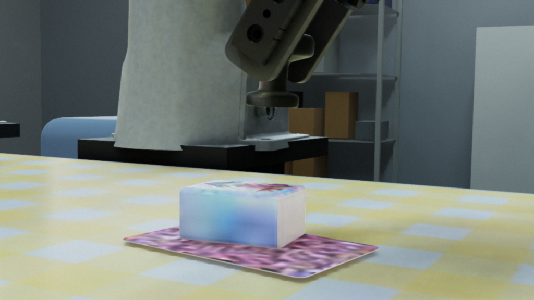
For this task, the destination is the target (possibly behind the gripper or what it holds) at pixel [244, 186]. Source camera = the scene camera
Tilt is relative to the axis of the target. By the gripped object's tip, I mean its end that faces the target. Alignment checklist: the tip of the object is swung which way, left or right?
left
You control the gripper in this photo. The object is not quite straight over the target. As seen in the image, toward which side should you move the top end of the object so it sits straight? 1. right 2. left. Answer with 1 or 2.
2
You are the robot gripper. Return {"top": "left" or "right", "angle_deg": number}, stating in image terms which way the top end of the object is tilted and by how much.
{"top": "right", "angle_deg": 2}
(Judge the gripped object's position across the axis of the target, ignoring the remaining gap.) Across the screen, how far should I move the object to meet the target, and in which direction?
10.5 mm to the left
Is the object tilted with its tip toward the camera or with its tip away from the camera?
It's tilted 2° with its tip away from the camera.
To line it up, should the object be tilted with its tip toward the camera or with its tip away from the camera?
Tilt it 2° with its tip toward the camera.
